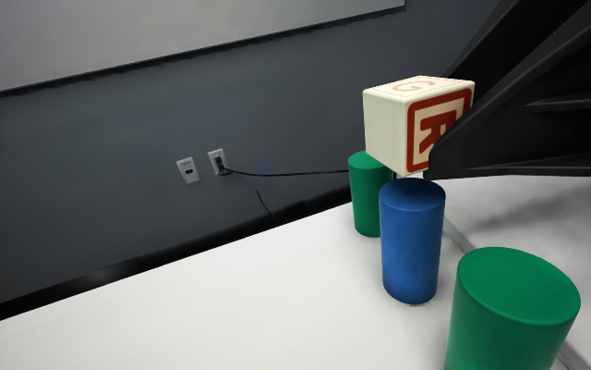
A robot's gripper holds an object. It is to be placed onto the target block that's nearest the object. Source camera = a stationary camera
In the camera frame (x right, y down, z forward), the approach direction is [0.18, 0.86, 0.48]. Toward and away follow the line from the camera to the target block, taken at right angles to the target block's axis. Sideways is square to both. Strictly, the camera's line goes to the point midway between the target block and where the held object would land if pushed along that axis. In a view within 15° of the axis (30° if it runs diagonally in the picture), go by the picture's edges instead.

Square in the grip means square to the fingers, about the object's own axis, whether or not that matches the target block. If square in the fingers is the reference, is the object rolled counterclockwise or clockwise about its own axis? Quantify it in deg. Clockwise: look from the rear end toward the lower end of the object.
18 degrees counterclockwise

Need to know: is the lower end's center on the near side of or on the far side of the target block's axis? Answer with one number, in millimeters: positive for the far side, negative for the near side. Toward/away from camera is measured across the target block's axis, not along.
-0.1

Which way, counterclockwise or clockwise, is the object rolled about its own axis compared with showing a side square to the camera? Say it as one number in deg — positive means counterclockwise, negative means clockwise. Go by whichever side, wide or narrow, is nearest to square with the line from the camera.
+35
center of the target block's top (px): [410, 192]
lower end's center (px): [411, 156]
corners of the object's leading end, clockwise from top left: [365, 153], [417, 138], [466, 159], [403, 179]
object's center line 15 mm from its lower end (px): [411, 122]
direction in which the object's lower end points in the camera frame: [0.19, 0.86, 0.47]
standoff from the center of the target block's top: 18.2 mm
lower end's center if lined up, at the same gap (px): [411, 156]
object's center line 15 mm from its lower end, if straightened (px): [411, 122]
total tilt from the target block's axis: 1 degree
